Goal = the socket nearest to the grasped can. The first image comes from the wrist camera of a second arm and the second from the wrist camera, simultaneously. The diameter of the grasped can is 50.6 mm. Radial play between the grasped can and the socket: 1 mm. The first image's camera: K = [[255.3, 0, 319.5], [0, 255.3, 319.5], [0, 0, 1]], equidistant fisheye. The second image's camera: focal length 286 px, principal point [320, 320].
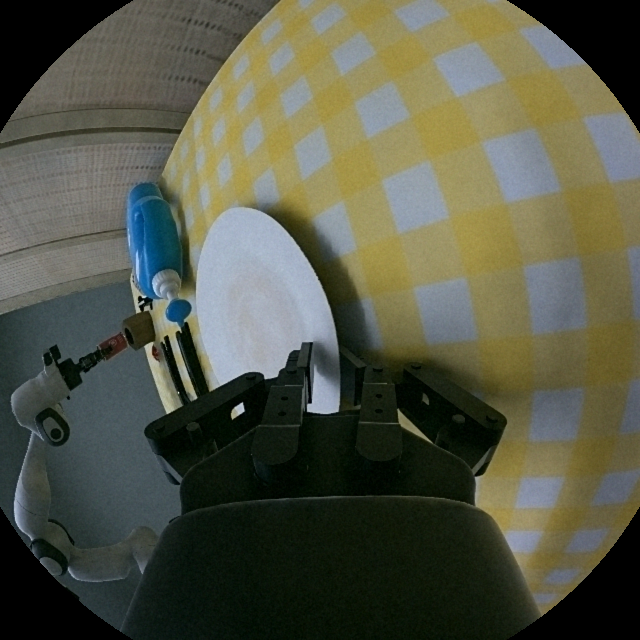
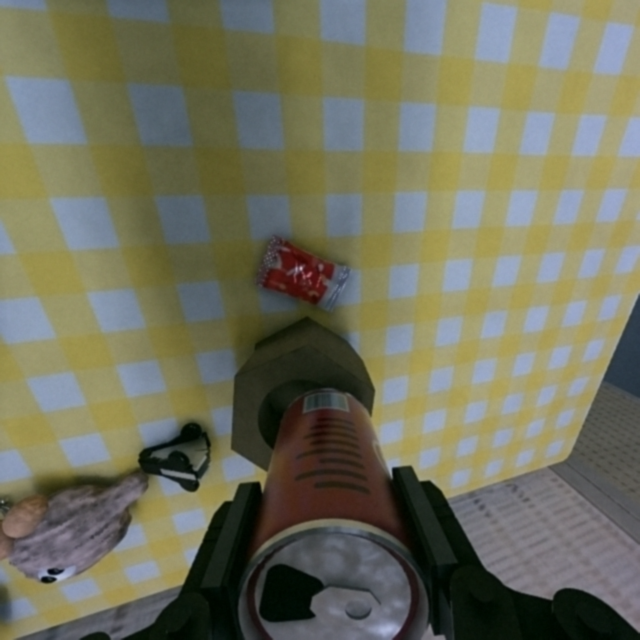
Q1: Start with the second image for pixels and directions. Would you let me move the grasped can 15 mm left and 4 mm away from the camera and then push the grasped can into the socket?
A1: Yes. It's already straight, so go ahead.
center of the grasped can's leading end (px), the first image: [124, 339]
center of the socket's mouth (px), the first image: [129, 336]
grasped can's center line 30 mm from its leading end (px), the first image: [116, 344]
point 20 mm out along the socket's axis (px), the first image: [123, 339]
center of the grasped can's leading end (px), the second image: [326, 430]
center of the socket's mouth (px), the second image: [301, 420]
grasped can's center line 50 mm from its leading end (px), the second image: [329, 502]
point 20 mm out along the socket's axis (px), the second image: [298, 440]
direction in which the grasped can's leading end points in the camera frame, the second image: [0.00, -0.17, 0.99]
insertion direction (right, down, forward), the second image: [0.01, -0.18, 0.98]
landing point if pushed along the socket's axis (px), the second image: [326, 416]
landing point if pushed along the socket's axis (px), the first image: [128, 337]

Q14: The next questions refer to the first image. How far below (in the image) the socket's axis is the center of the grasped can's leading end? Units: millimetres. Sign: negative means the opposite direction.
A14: 2
